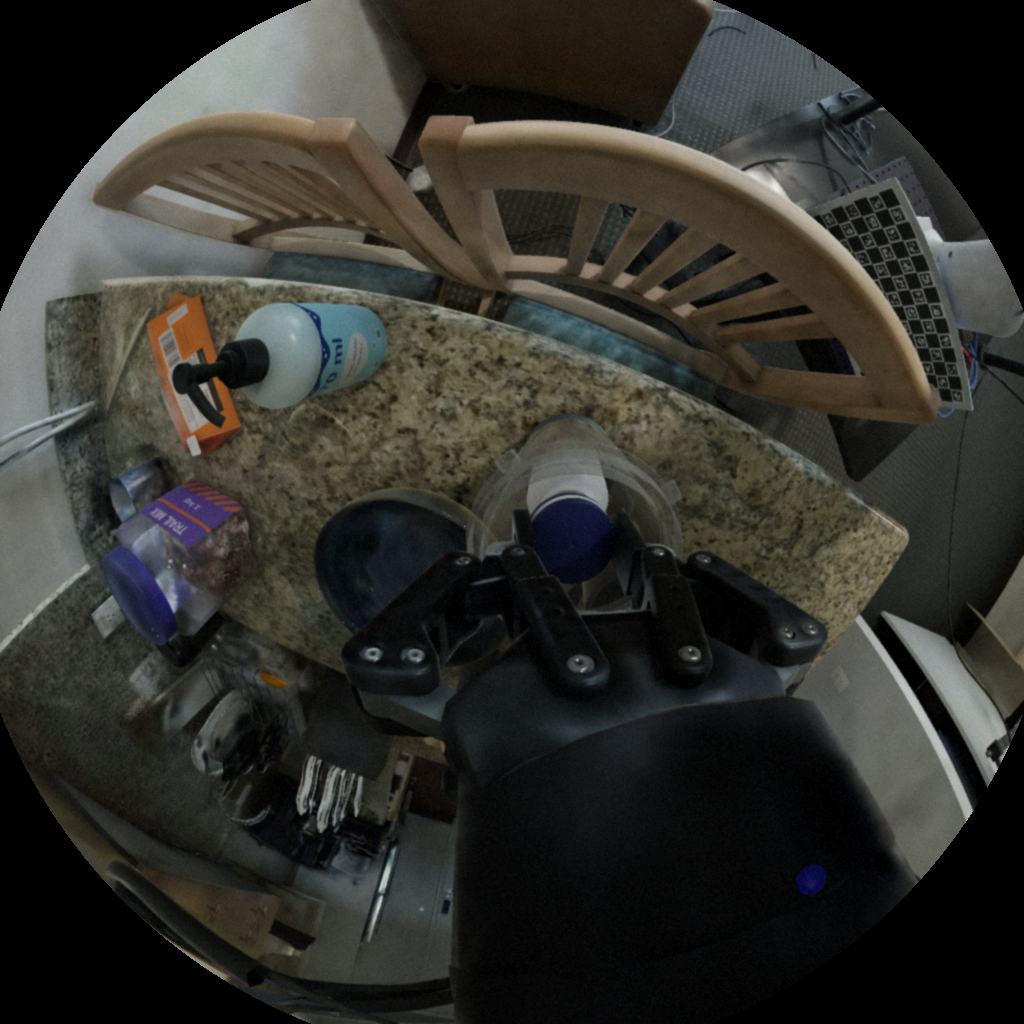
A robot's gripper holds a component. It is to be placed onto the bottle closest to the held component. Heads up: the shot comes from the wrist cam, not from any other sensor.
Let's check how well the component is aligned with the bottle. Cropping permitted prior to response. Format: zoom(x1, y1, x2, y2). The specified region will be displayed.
zoom(500, 420, 660, 580)
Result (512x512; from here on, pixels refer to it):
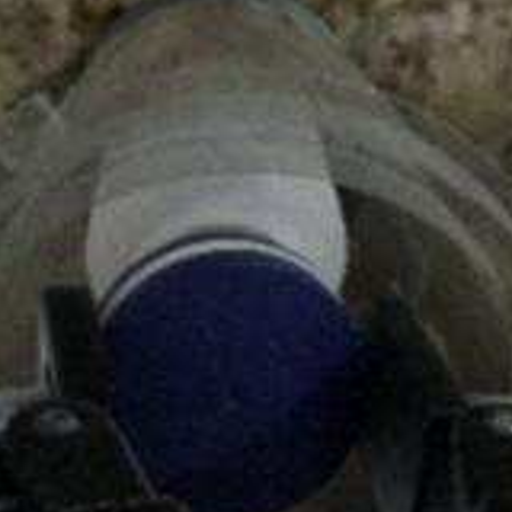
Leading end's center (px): (218, 365)
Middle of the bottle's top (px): (219, 305)
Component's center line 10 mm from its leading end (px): (229, 390)
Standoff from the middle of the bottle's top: 36.1 mm
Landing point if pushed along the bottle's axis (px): (214, 260)

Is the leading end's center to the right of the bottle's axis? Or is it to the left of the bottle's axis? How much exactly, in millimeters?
Left, 0.5 mm

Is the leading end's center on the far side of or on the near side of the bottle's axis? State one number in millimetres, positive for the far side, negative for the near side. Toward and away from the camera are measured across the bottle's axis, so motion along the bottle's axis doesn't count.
-8.8

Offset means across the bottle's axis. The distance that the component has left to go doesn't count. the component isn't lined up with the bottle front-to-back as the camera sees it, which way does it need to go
back, away from the camera

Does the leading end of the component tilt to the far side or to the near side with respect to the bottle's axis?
Far side

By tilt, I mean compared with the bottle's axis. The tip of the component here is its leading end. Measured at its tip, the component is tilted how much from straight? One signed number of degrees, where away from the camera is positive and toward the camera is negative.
+9°

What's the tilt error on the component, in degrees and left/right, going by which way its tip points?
8° left

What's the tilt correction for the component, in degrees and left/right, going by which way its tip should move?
8° right
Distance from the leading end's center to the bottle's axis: 8.8 mm
